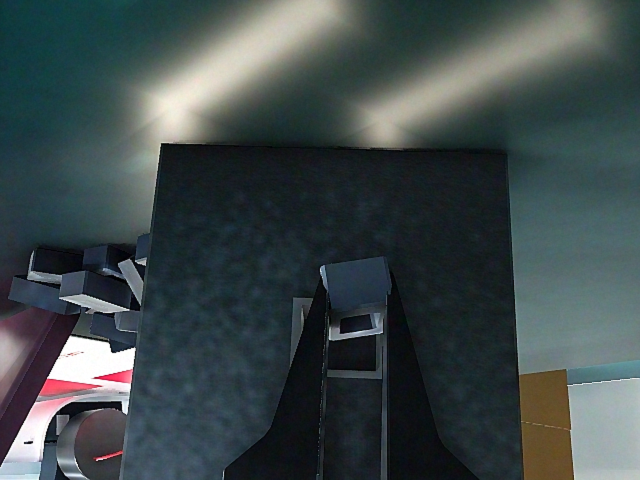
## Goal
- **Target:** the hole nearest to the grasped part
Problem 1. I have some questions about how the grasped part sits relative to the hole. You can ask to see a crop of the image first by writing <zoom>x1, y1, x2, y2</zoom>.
<zoom>250, 240, 460, 450</zoom>
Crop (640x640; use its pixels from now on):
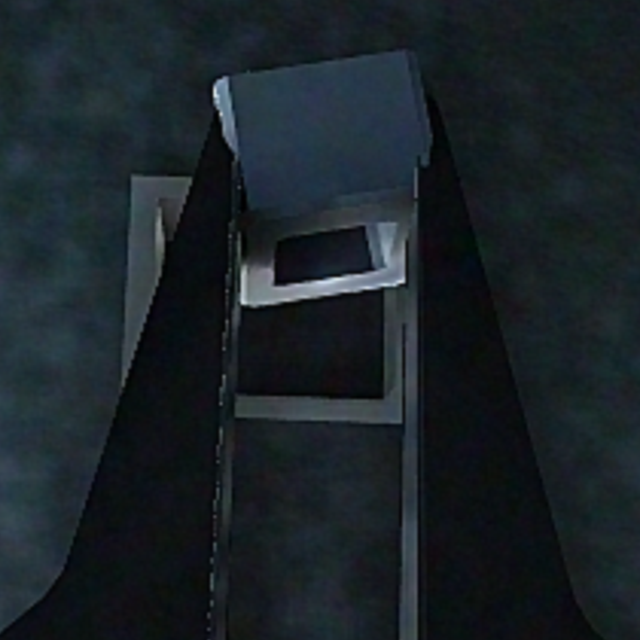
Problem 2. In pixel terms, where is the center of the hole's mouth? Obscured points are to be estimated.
x=274, y=297
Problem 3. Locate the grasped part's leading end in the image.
x=314, y=234
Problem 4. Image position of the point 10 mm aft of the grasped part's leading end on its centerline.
x=321, y=186
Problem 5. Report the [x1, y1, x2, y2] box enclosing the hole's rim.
[148, 197, 397, 400]
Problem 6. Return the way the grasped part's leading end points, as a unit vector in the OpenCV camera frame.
[0.00, 0.36, 0.93]
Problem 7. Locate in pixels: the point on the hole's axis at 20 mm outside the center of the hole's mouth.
x=280, y=217
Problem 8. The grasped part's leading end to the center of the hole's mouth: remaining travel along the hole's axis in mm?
Can't tell exactly when looking along the axis: about 0 to 15 mm. A look from the side would settle it.
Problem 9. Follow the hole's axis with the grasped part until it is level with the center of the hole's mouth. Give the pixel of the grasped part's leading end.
x=309, y=270
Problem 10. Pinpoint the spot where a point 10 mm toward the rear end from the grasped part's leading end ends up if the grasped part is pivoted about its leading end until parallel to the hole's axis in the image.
x=320, y=190
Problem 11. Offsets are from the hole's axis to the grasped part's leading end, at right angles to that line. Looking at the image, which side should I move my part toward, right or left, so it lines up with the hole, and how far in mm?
Left, 2.2 mm
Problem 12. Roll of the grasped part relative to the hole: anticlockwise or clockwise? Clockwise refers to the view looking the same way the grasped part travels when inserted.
anticlockwise
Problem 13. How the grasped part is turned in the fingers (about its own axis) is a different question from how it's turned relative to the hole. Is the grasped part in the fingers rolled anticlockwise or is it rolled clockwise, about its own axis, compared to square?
anticlockwise
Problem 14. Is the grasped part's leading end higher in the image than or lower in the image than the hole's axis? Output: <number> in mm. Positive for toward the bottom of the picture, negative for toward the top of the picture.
-1.7
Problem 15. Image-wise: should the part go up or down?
Down
